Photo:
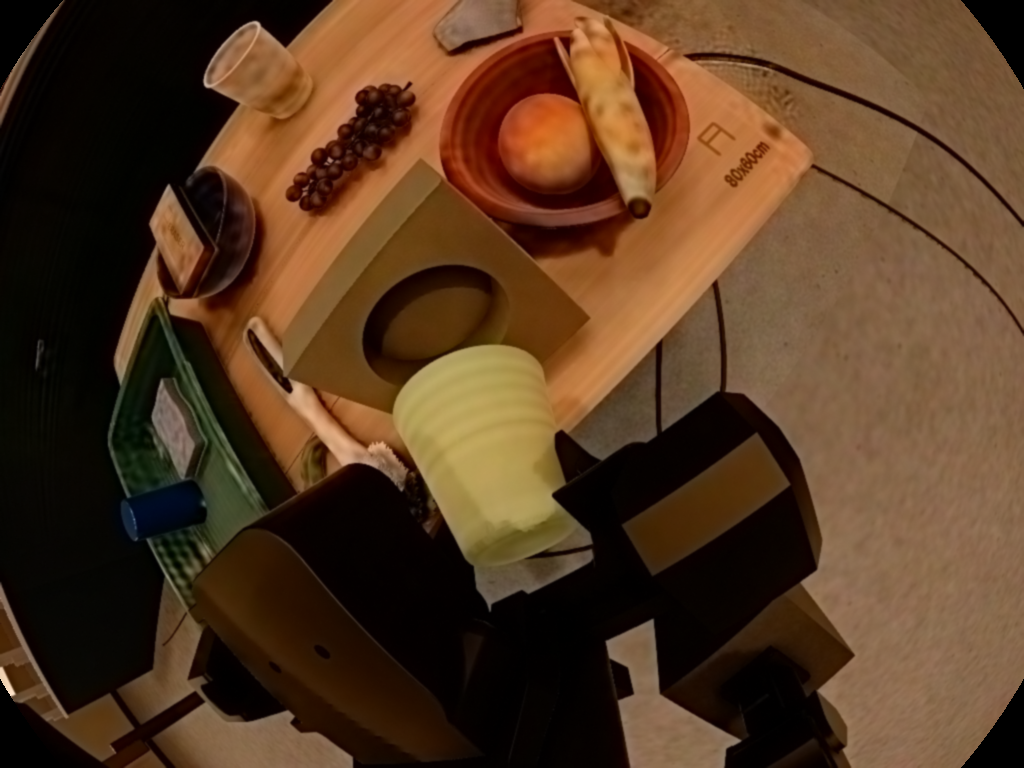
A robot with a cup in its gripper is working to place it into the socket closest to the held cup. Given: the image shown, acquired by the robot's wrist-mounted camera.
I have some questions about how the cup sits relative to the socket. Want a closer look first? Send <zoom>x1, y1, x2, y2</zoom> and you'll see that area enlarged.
<zoom>190, 210, 660, 680</zoom>
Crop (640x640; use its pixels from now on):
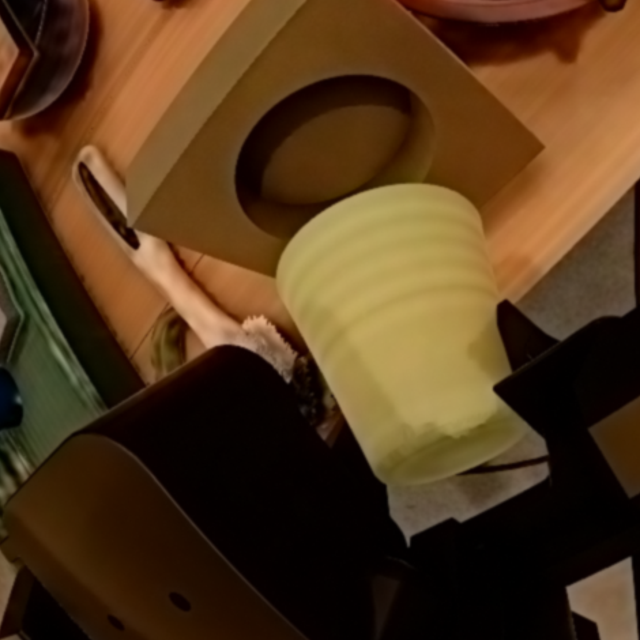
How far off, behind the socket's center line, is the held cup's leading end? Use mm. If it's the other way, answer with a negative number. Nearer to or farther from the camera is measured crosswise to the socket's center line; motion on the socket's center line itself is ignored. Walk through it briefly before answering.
Leading end at (381, 262), socket at (339, 167)
Gap along the axis ≈ 33.8 mm
Pushed straight in, it lands at (352, 202)
Its miss has a component of 37.1 px away from the viewer
Scale that way ≈ 1.8 px/mm
Offset = 37.1 / 1.8 = 20.6 mm
Final answer: 20.6
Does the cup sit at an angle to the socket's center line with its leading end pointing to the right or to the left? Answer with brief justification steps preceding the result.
Leading end at (381, 262)
50 mm back along its center line: (428, 378)
If it were straight, that would be at (438, 373)
The difference has a component of 12.2 px to the left
At about 3.09 px/mm, that's 12.2 / 3.09 = 3.9 mm
Its back end leans asin(3.9 / 50) = 4° that way, so its leading end points to the right
Final answer: right
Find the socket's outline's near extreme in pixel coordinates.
(301, 88)
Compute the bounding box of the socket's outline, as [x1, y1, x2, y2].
[234, 74, 435, 243]
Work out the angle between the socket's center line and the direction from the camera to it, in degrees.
43 degrees
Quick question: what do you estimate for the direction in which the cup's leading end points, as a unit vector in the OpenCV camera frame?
[-0.35, -0.73, 0.58]
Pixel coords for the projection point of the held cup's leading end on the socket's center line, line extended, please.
(369, 227)
